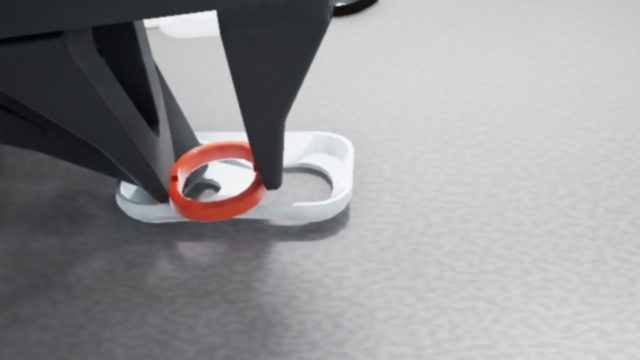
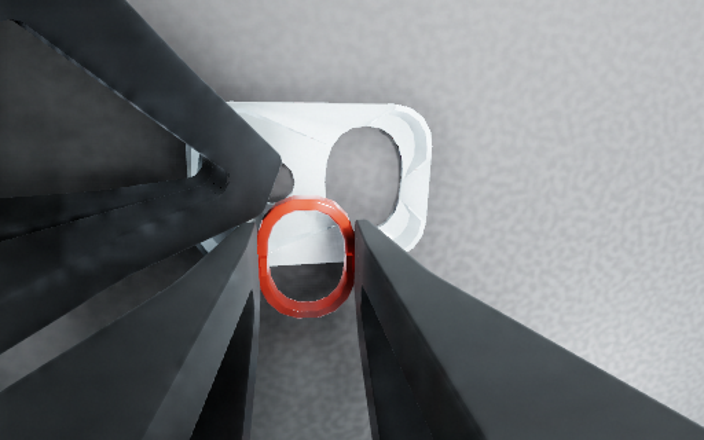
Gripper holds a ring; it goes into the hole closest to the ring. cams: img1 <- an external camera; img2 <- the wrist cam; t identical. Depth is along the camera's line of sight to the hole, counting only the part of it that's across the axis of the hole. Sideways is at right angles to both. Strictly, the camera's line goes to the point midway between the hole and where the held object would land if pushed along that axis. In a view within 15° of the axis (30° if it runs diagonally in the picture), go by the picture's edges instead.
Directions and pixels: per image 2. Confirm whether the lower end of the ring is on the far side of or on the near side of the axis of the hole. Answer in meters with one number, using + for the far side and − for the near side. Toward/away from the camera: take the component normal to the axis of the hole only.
0.0126
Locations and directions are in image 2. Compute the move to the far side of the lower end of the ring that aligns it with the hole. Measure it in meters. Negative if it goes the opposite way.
-0.0126
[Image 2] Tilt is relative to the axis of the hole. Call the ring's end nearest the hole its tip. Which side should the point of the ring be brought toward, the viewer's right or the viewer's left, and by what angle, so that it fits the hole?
The viewer's left, 7°
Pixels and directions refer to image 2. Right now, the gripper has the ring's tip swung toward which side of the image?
Right
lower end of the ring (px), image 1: (220, 187)
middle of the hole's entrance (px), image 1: (236, 168)
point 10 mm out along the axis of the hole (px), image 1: (234, 129)
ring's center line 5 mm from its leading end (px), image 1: (216, 168)
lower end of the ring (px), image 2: (306, 254)
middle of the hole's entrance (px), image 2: (314, 187)
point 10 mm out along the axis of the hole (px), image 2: (321, 199)
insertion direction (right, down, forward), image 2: [-0.22, -0.30, 0.93]
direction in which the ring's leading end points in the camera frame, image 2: [-0.10, -0.35, 0.93]
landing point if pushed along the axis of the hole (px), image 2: (304, 249)
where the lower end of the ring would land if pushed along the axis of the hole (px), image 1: (221, 199)
